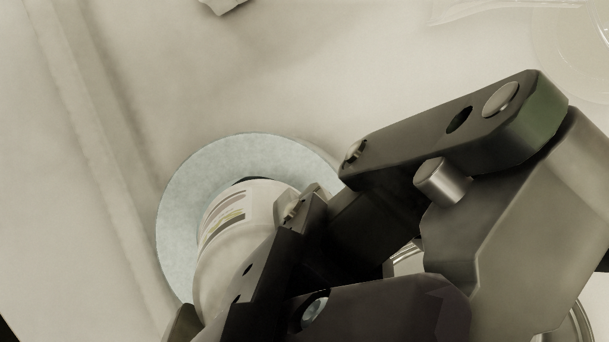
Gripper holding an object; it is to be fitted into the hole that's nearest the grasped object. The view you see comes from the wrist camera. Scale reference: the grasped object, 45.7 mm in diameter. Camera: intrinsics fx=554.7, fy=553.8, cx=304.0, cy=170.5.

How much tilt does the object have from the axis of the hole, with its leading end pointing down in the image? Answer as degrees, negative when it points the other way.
-7
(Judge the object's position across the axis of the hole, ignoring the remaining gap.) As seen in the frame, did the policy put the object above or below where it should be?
Above
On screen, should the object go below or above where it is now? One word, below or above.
below
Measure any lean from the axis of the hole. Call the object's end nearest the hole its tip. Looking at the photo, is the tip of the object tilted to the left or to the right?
To the left.
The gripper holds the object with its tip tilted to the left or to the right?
The tip is tilted to the left.
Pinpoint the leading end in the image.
(261, 239)
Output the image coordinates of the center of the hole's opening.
(254, 236)
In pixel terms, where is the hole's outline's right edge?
(314, 237)
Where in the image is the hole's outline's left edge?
(196, 235)
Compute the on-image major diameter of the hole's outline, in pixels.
121 px
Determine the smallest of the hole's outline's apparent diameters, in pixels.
117 px
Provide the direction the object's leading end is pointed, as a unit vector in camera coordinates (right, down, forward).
[-0.08, -0.17, 0.98]
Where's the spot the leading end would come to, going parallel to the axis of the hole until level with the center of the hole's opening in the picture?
(266, 234)
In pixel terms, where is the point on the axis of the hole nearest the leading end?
(248, 241)
